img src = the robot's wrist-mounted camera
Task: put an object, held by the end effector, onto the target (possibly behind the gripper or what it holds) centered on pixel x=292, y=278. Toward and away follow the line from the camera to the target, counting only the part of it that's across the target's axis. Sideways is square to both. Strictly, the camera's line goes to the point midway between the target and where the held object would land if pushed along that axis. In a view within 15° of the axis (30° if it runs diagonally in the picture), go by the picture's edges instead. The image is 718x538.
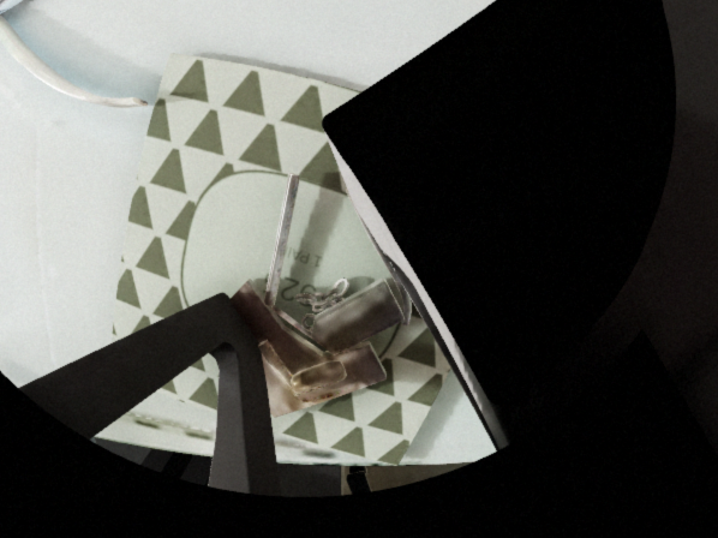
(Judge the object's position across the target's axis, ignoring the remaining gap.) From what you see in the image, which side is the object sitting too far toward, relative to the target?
The right
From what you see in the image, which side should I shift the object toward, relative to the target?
The left
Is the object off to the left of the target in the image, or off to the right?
It's off to the right.
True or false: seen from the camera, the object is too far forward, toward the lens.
False
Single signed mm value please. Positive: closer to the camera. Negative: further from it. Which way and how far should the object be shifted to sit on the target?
6
